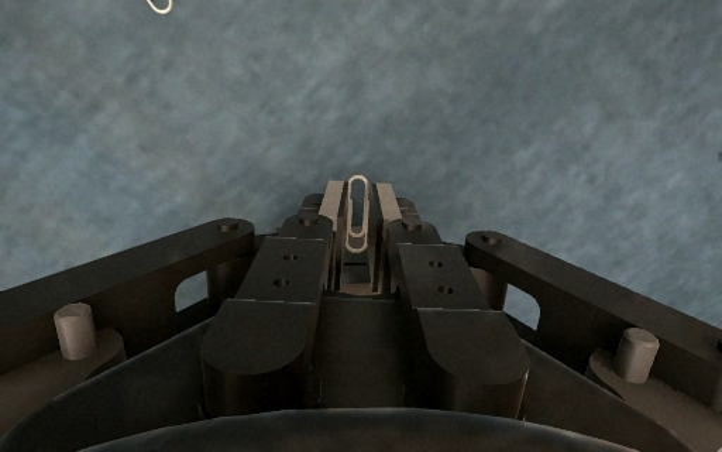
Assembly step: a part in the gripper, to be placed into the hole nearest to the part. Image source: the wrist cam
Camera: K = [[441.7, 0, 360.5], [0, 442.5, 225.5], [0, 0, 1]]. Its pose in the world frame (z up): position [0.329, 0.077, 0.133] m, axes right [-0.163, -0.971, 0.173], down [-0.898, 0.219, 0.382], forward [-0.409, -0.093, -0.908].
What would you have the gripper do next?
Roll the part 11° counterclockwise, as seen from its rear end. Shift the part 4 mm towards the camera. Then push it straight in.
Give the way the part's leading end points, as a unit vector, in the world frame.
[-0.97, 0.22, 0.01]
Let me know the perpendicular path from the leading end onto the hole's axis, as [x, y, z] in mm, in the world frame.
[0.2, 0.8, 3.9]
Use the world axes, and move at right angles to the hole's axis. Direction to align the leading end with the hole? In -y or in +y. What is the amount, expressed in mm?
+y, 1 mm
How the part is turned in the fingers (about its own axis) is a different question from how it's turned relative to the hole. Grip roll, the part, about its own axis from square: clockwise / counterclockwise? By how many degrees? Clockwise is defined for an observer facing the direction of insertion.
Can't tell exactly from this view: probably between 22° clockwise and 7° counterclockwise. I'd look again from closer, or from another side.
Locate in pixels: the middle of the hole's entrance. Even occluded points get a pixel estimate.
[354, 263]
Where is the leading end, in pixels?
[355, 252]
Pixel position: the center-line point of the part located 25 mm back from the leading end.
[359, 185]
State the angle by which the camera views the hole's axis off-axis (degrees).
63°
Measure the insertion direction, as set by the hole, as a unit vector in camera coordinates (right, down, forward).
[-0.05, 0.92, 0.38]
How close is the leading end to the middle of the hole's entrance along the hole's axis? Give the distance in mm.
3 mm
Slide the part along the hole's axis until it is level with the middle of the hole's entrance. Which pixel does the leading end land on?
[355, 258]
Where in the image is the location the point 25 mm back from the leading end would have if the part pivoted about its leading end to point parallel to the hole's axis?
[359, 185]
